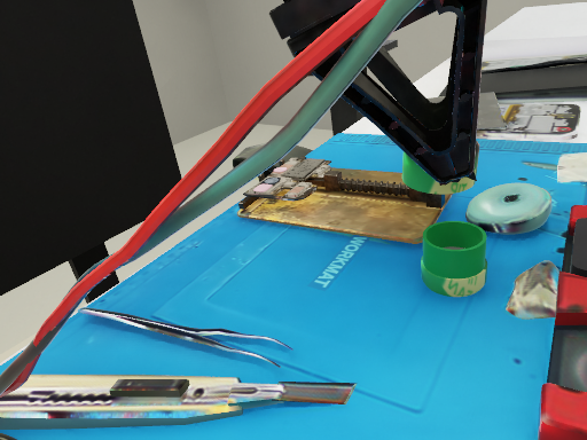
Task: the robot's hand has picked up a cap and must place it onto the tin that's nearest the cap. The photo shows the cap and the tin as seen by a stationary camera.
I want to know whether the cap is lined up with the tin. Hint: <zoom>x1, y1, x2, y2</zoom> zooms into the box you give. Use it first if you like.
<zoom>380, 150, 530, 300</zoom>
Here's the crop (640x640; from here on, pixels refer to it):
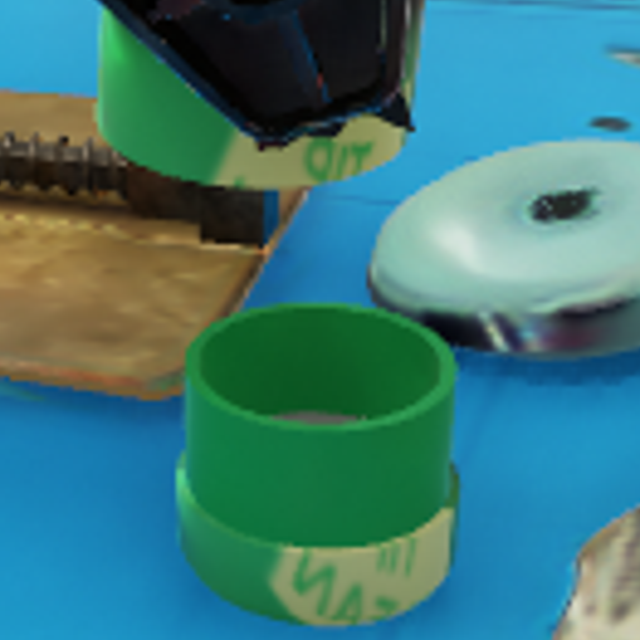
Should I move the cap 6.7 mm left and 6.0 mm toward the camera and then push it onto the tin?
No. That move goes the wrong way. Swing the cap's top 4° left, pivoting on its lower end. Move the cap 6.7 mm right and 6.0 mm toward the camera. Then guide it straight on.
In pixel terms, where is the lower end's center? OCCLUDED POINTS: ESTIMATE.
x=250, y=120
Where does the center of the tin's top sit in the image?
x=317, y=362
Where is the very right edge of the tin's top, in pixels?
x=458, y=365
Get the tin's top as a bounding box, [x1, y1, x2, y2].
[182, 300, 457, 431]
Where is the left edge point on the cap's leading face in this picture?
x=97, y=114
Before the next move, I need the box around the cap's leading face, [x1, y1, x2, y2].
[96, 60, 408, 188]
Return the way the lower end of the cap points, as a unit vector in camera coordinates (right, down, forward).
[0.09, 0.86, 0.50]
